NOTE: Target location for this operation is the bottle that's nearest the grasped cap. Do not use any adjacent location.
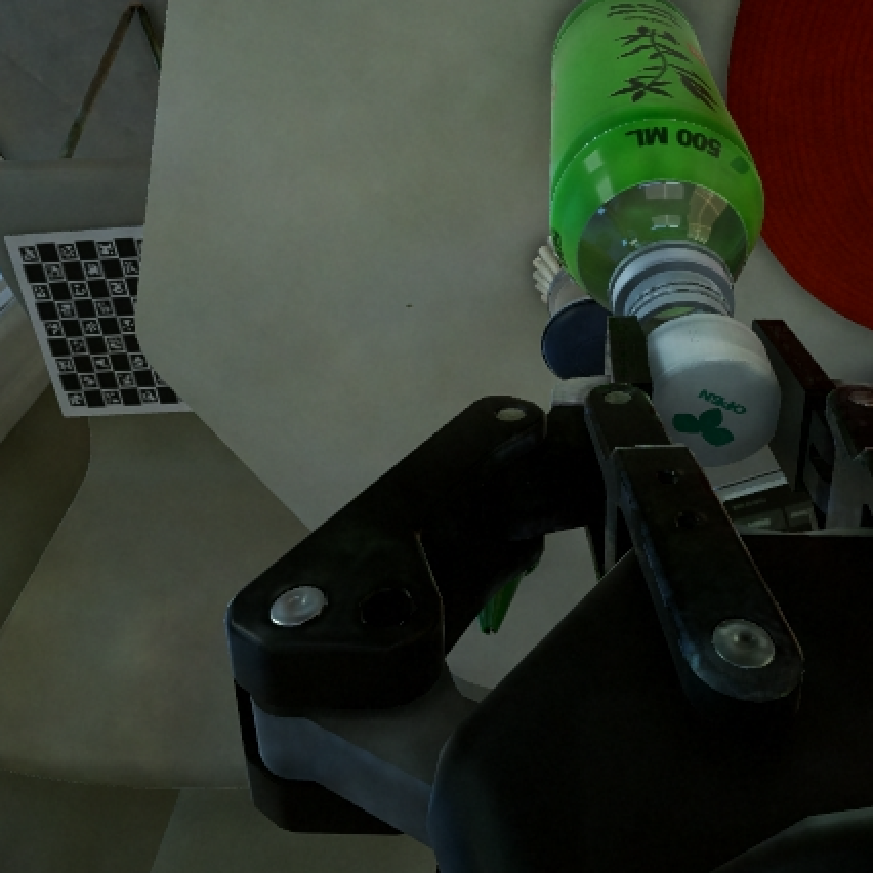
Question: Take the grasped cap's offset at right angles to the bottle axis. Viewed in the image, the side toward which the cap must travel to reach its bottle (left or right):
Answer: Left

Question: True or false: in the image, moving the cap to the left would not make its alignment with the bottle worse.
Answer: True

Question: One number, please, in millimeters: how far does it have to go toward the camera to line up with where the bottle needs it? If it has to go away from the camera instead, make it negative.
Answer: -3.2 mm

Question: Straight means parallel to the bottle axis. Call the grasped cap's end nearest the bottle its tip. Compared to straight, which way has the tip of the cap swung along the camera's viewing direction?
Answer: Away from the camera

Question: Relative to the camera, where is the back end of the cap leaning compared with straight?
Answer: Toward the camera

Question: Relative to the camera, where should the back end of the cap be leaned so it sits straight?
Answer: Away from the camera
